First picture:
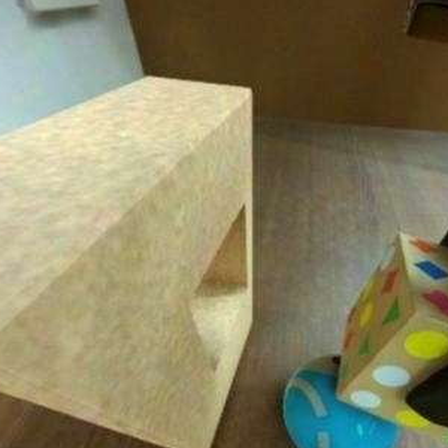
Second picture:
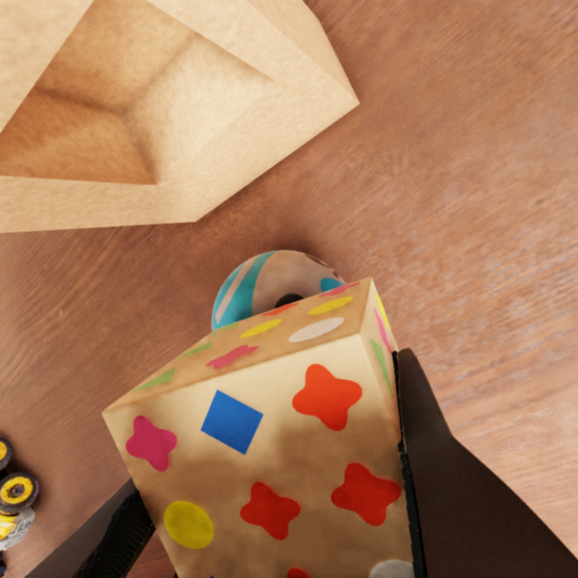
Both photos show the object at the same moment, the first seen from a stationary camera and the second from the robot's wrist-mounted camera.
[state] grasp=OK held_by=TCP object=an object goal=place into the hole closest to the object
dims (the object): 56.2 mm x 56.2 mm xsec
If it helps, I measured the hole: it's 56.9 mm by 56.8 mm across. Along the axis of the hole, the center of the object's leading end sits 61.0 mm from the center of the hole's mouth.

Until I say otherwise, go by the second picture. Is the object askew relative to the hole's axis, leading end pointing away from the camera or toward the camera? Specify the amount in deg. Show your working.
If it were straight, the object would be seen about 93° from end-on
It's seen about 100° from end-on
Its tail end leans 100 - 93 = 7° away from the camera, so its leading end points toward the camera
Answer: toward, 7°

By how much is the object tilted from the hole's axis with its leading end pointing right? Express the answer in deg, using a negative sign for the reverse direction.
4

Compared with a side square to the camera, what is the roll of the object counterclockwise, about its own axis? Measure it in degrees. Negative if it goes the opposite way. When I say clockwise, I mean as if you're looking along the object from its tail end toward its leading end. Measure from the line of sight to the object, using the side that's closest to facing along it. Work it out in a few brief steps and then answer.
Across its leading end, its midline runs from (171, 357) to (366, 293)
Square to the camera, that would run from (154, 372) to (360, 286)
So it's rolled about 24° counterclockwise
Answer: 24

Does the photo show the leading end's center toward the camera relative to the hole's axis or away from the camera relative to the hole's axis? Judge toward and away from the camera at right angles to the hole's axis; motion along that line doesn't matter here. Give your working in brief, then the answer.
The second picture: leading end at (260, 328), hole at (142, 122)
The first picture: leading end at (366, 314), hole at (228, 292)
Let g be the gap along the axis, d the offset away from the second picture's camera, and s the offset to the right in the second picture
s ≈ 4.1 mm
In the second picture it looks 51.1 mm out along the axis: 0.86 g + 0.51 d - 0.01 s = 51.1
In the first picture it looks -3.9 mm across the axis (down is positive): 0.96 d - 0.29 s = -3.9
Solving: g = 61.1 mm, d = -2.8 mm
Answer: toward

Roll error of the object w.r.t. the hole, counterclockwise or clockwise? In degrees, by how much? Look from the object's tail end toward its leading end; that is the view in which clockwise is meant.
clockwise, 11°

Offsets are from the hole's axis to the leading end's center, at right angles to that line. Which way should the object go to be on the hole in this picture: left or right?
left
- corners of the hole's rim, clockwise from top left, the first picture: (245, 200), (247, 288), (214, 374), (188, 303)
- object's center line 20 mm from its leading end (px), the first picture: (412, 331)
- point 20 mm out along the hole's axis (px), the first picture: (271, 302)
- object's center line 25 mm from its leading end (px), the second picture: (296, 417)
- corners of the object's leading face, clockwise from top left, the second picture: (97, 408), (214, 327), (370, 273), (359, 329)
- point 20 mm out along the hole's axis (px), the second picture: (176, 191)
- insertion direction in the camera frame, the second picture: [-0.44, -0.90, 0.02]
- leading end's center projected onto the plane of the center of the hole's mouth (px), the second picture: (155, 111)
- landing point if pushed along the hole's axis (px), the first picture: (232, 285)
